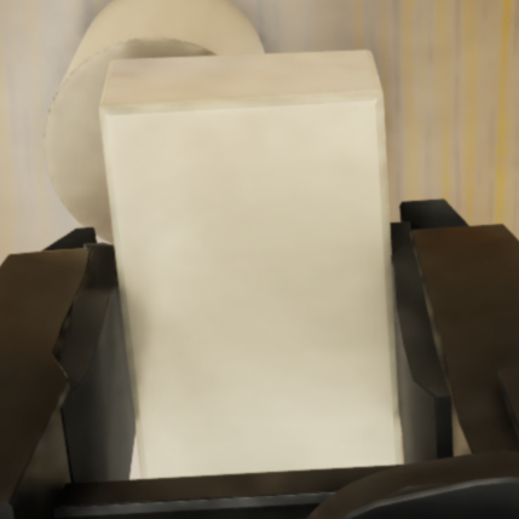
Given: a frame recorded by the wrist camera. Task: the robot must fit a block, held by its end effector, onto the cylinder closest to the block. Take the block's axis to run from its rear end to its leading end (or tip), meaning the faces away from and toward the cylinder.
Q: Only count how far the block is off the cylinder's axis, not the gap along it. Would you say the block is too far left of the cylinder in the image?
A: No
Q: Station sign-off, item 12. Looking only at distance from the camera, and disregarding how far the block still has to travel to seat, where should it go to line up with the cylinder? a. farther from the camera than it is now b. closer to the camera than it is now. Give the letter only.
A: b
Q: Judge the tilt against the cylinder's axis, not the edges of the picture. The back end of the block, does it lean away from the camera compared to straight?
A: Yes
